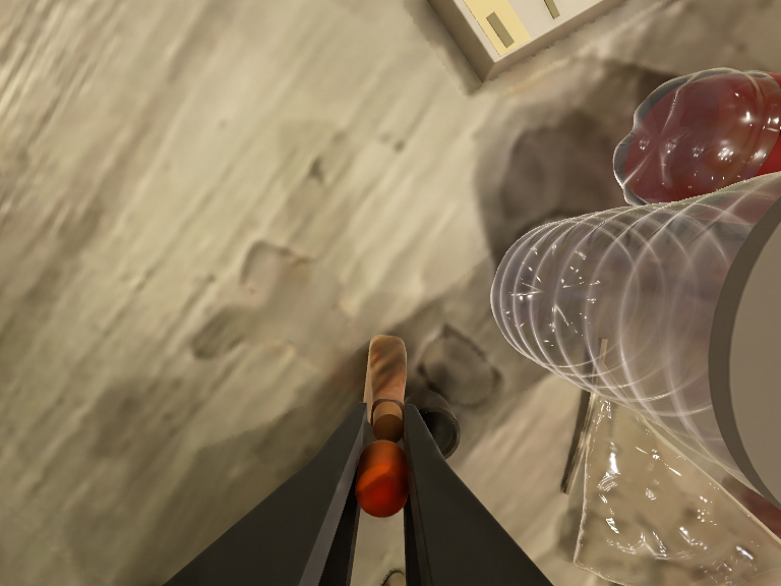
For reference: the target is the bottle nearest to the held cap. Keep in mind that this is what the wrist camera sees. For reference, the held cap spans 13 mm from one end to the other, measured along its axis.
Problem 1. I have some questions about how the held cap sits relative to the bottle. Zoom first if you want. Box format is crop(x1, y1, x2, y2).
crop(300, 390, 430, 520)
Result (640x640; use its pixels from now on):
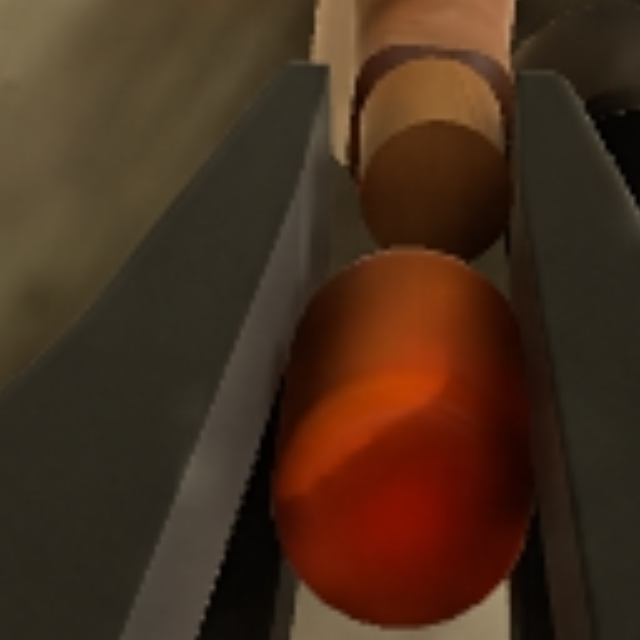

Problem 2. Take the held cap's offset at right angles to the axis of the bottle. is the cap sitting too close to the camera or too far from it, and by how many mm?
too far from the camera, 2.9 mm

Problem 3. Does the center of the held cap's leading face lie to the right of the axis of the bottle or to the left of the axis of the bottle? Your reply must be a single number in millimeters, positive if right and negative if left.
-2.2

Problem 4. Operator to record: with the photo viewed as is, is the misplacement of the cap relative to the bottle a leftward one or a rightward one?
Leftward

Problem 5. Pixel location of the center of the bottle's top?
[436, 195]

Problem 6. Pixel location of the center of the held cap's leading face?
[408, 356]

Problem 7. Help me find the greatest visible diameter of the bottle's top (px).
155 px

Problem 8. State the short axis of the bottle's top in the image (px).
148 px

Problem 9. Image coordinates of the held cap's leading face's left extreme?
[290, 363]

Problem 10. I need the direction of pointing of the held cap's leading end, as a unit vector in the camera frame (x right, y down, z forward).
[0.00, -0.02, 1.00]

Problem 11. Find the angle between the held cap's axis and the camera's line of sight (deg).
28°

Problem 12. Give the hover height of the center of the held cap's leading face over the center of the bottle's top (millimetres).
11.5 mm

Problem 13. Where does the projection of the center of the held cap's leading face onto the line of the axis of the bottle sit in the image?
[446, 301]

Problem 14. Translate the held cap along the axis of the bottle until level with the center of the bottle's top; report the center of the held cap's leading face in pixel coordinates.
[404, 244]

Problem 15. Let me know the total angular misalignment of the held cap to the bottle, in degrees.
4°
